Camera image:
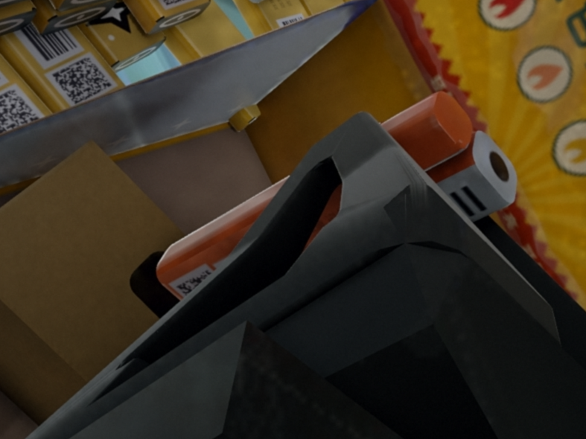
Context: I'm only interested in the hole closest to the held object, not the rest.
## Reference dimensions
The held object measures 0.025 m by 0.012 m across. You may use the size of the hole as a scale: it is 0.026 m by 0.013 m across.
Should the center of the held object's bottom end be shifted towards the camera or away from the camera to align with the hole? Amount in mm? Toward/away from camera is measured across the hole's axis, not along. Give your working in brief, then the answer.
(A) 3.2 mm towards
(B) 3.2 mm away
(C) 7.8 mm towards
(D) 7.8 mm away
Leading end at (199, 290), hole at (180, 301)
Gap along the axis ≈ 4.4 mm
Pushed straight in, it lands at (191, 295)
Its miss has a component of 12.4 px away from the camera
Scale that way ≈ 3.92 px/mm
Offset = 12.4 / 3.92 = 3.2 mm
So: A
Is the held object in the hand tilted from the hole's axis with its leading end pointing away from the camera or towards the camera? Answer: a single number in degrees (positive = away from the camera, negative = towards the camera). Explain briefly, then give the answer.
If it were straight, the held object would be seen about 30° from end-on
It's seen about 42° from end-on
Its rear end leans 42 - 30 = 12° away from the camera, so its leading end points towards the camera
So: -12
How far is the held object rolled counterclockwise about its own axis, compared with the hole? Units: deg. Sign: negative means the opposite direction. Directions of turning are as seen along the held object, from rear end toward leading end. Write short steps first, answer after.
Across its leading end, its midline runs from (161, 256) to (236, 322)
Matched to the hole, that would run from (165, 251) to (233, 328)
So it's rolled about 8° counterclockwise
So: 8
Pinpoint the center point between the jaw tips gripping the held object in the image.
(393, 174)
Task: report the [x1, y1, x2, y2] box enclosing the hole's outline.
[122, 244, 234, 360]
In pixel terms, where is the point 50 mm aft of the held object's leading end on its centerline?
(353, 210)
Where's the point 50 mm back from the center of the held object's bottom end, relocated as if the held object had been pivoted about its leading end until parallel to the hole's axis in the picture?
(319, 220)
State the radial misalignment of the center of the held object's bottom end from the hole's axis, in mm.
3.2 mm
